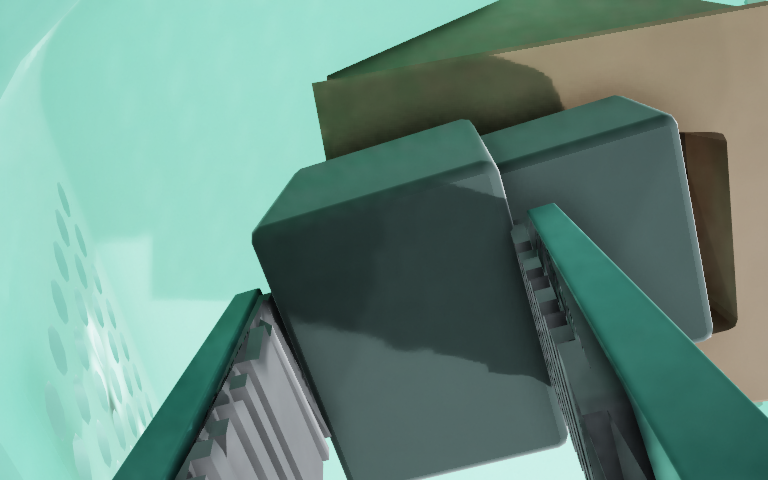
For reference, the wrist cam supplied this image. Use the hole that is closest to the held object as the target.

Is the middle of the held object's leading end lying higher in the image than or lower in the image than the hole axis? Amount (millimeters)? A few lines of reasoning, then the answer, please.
Leading end at x=481, y=234, hole at x=563, y=255
Gap along the axis ≈ 4.6 mm
Pushed straight in, it lands at x=480, y=229
Its miss has a component of 23.9 px toward the top of the picture
Scale that way ≈ 4.86 px/mm
Offset = 23.9 / 4.86 = 4.9 mm
Answer: Higher, 4.9 mm
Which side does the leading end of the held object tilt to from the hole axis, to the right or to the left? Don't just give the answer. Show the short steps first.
Leading end at x=481, y=234
30 mm back along its center line: x=502, y=298
If it were straight, that would be at x=490, y=277
The difference has a component of 12.6 px to the right
At about 6.74 px/mm, that's 12.6 / 6.74 = 1.9 mm
Its rear end leans asin(1.9 / 30) = 4° that way, so its leading end points to the left
Answer: Left
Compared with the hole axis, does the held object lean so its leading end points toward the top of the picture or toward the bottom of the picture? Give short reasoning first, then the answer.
Leading end at x=481, y=234
30 mm back along its center line: x=502, y=298
If it were straight, that would be at x=490, y=277
The difference has a component of 20.9 px toward the bottom of the picture
At about 6.39 px/mm, that's 20.9 / 6.39 = 3.3 mm
Its rear end leans asin(3.3 / 30) = 6° that way, so its leading end points toward the top of the picture
Answer: Up
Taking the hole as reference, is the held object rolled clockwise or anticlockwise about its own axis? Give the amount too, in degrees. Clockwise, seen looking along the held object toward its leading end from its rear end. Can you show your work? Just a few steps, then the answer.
Across its leading end, its midline runs from x=331, y=277 to x=642, y=189
Matched to the hole, that would run from x=326, y=258 to x=644, y=209
So it's rolled about 7° anticlockwise
Answer: Anticlockwise, 7°
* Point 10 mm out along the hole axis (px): x=572, y=268
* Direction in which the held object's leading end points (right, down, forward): [0.04, -0.33, 0.94]
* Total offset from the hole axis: 17.4 mm
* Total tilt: 7°
